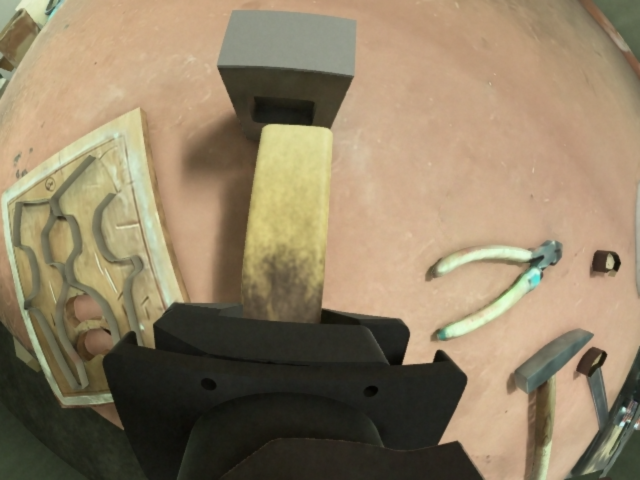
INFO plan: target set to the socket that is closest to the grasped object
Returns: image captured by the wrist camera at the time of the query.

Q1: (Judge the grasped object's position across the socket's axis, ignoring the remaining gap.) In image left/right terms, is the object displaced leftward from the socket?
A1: No

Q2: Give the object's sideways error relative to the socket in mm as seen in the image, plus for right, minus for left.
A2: +12 mm

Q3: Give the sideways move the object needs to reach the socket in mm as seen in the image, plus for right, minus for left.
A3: -12 mm

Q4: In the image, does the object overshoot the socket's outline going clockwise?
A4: No.

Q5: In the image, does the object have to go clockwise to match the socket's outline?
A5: Yes.
